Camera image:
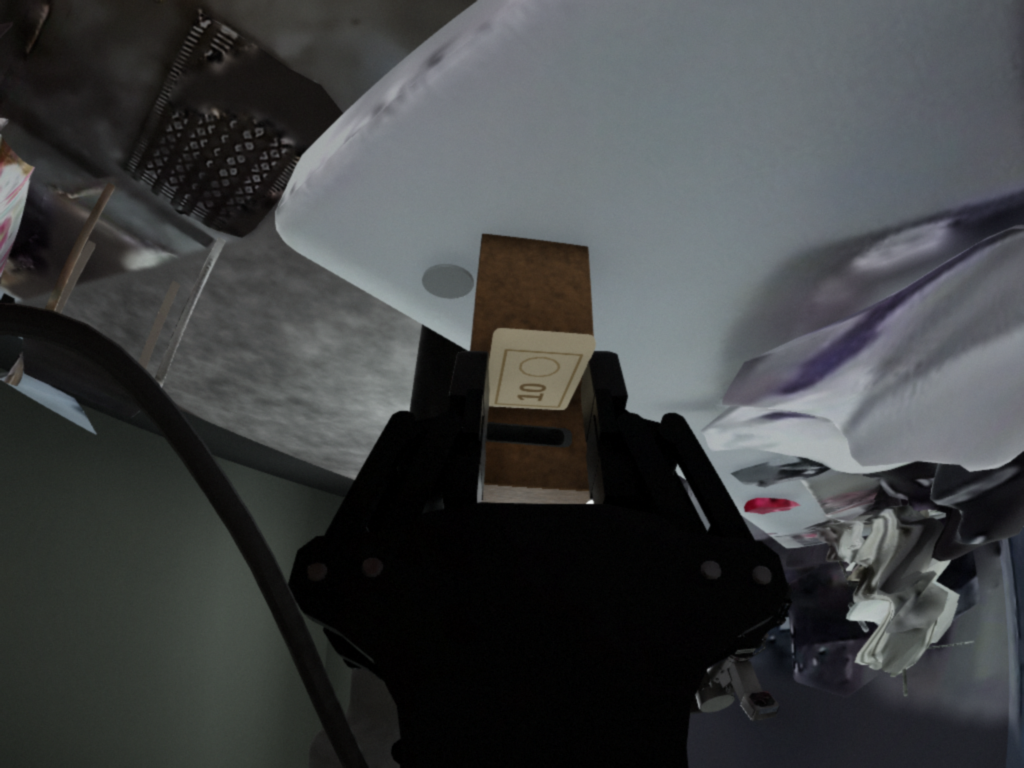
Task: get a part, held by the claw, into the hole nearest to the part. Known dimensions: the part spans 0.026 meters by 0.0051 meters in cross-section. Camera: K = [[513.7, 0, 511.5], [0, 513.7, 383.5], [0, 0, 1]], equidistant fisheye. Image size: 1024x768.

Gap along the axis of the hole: 11.4 mm
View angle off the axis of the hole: 23°
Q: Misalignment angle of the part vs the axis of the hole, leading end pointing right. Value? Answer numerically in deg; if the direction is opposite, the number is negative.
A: 1
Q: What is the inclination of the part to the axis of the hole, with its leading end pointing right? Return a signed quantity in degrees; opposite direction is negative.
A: 1
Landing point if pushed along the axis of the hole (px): [520, 417]
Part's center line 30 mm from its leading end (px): [541, 353]
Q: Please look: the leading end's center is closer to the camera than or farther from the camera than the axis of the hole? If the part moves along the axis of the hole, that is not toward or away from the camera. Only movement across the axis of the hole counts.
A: Farther
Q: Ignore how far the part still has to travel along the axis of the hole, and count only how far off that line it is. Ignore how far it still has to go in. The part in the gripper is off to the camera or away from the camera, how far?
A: Away from the camera, 5.3 mm.
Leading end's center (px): [525, 403]
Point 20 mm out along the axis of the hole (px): [534, 409]
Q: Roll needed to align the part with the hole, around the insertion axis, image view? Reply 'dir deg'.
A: cw 2
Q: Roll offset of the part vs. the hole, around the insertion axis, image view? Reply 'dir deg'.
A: ccw 2
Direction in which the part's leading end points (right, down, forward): [-0.11, 0.46, 0.88]
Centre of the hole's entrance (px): [524, 434]
